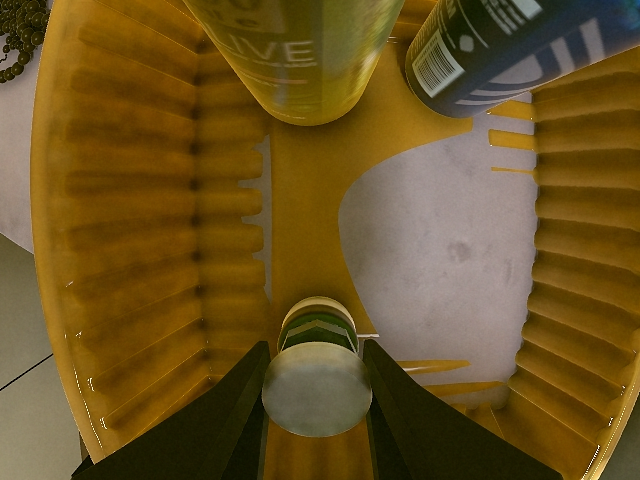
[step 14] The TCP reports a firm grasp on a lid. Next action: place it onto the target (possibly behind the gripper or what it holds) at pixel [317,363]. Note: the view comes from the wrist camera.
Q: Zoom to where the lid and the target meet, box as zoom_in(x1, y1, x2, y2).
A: zoom_in(240, 300, 400, 460)
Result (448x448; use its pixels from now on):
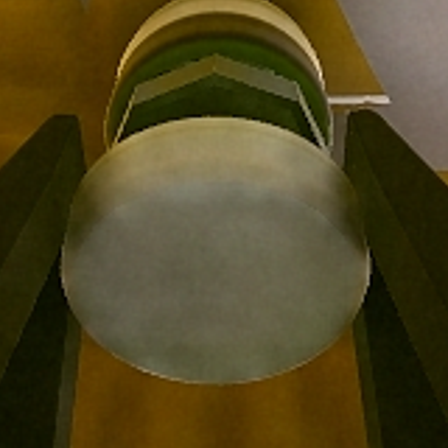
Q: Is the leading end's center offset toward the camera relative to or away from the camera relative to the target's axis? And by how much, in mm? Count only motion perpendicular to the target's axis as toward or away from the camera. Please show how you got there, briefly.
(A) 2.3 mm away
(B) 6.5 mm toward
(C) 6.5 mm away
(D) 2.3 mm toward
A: Leading end at [215, 235], target at [218, 177]
Gap along the axis ≈ 9.7 mm
Pushed straight on, it lands at [216, 194]
Its miss has a component of 16.2 px away from the camera
Scale that way ≈ 7.16 px/mm
Offset = 16.2 / 7.16 = 2.3 mm
Answer: A
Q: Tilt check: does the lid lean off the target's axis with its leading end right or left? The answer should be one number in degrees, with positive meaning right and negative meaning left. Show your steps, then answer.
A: Leading end at [215, 235]
10 mm back along its center line: [215, 297]
If it were straight, that would be at [214, 286]
The difference has a component of 0.7 px right
At about 9.88 px/mm, that's 0.7 / 9.88 = 0.1 mm
Its back end leans asin(0.1 / 10) = 1° that way, so its leading end points left
Answer: -1
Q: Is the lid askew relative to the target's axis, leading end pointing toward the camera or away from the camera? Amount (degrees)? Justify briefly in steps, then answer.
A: If it were straight, the lid would be seen about 32° from end-on
It's seen about 40° from end-on
Its back end leans 40 - 32 = 8° away from the camera, so its leading end points toward the camera
Answer: 8° toward
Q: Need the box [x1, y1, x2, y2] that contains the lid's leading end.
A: [70, 114, 362, 334]
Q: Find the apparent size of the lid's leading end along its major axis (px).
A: 292
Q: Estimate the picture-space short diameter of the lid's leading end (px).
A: 219
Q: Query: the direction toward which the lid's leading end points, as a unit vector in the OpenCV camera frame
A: [0.00, -0.27, 0.96]
